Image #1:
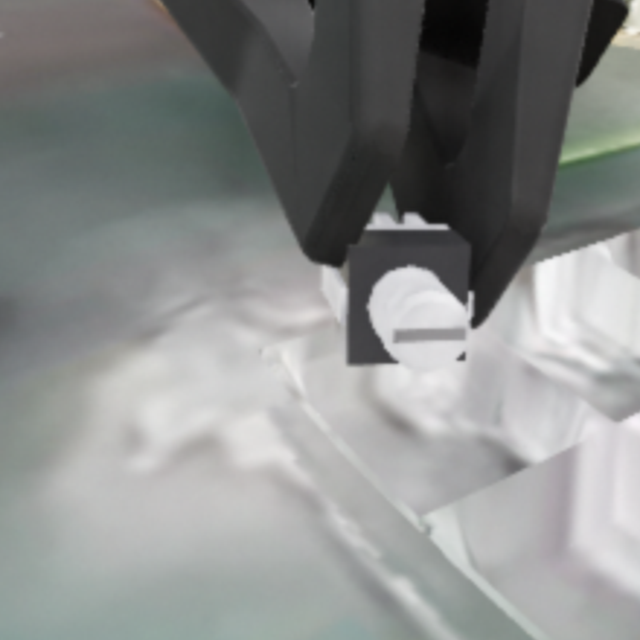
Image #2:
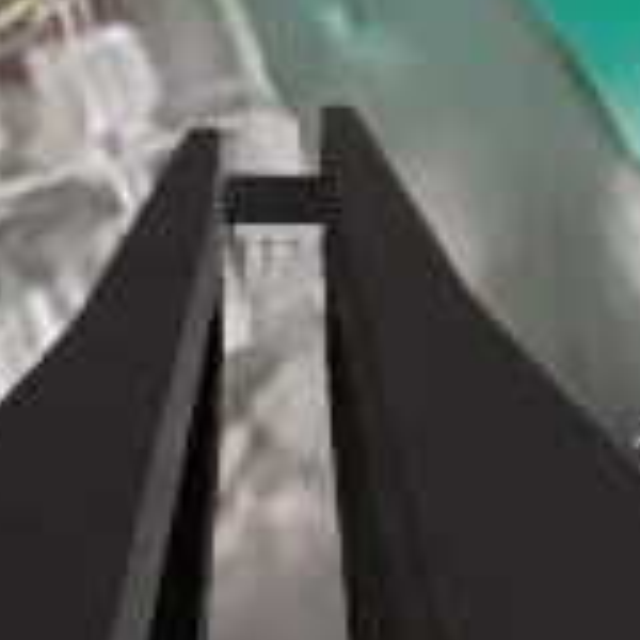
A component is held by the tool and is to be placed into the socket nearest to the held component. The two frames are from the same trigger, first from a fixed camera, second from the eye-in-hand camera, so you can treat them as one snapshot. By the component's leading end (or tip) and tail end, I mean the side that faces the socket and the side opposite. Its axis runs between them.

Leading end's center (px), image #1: (399, 352)
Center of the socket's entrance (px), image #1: (430, 391)
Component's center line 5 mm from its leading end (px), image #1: (401, 293)
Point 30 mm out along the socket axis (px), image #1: (446, 25)
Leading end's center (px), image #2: (258, 218)
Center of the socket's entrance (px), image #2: (231, 207)
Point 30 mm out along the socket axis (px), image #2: (323, 72)
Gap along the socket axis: 2.7 mm
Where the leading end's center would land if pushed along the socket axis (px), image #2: (251, 228)
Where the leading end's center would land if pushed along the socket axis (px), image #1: (400, 380)
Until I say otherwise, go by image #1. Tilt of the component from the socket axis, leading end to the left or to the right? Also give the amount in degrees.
0.8 deg left
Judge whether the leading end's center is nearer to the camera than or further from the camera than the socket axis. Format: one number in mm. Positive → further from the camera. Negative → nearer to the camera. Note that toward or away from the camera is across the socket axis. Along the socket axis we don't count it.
1.5
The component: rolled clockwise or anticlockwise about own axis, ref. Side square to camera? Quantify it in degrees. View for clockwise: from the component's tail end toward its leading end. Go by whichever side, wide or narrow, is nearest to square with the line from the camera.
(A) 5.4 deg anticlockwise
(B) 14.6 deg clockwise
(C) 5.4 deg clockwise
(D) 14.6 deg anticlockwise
D
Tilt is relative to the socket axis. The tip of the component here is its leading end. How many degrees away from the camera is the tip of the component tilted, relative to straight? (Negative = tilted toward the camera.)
-10.9°
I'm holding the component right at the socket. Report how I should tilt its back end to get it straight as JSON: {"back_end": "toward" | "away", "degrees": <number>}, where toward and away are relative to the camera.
{"back_end": "toward", "degrees": 10.9}
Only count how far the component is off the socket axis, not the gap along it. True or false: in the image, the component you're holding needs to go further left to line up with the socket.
False
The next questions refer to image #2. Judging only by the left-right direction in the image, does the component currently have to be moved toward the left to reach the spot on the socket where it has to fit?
Yes
